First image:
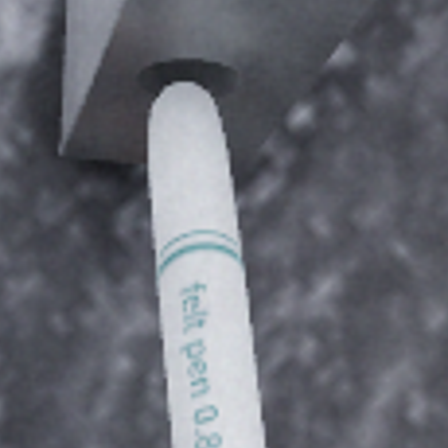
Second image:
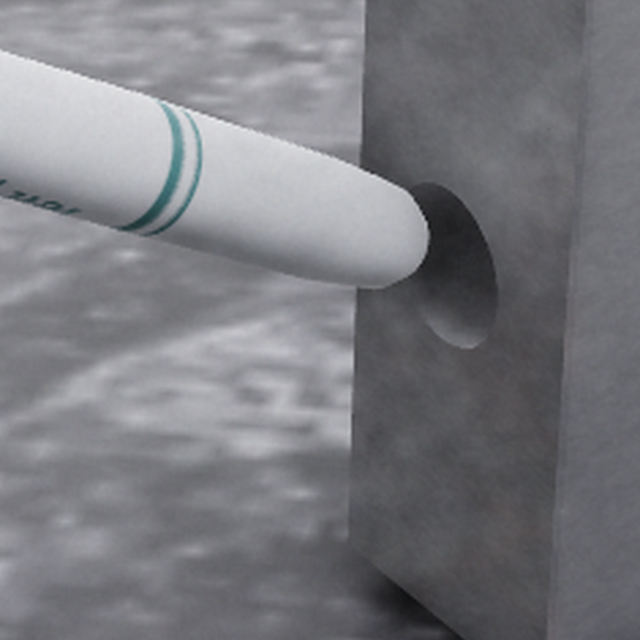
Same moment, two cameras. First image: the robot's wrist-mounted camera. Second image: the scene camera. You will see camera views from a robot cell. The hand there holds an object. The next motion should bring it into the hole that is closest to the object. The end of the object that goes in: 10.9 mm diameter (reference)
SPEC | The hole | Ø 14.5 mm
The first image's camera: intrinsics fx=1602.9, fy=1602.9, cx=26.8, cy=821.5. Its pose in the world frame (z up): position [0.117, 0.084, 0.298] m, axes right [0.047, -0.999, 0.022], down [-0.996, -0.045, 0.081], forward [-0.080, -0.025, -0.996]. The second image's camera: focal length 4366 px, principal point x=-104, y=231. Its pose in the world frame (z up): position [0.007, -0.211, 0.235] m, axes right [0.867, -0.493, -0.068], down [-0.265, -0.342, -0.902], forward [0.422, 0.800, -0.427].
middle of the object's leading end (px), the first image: x=181, y=98
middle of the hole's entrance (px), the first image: x=188, y=80
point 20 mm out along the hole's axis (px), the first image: x=180, y=229
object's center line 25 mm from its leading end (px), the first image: x=196, y=234
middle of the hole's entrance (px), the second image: x=445, y=265
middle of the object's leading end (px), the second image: x=405, y=244
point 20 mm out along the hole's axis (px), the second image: x=249, y=330
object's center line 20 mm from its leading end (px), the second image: x=240, y=194
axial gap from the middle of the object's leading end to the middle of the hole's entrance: 3.3 mm
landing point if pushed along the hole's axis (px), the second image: x=437, y=234
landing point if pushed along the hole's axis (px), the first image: x=182, y=72
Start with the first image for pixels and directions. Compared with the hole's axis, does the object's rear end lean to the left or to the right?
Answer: right
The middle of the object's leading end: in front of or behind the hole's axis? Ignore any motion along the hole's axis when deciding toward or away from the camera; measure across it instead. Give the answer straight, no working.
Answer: in front
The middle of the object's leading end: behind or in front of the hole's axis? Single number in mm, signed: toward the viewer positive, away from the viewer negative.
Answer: 2.6
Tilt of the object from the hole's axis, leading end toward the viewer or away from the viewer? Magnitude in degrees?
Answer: 30.1 degrees away
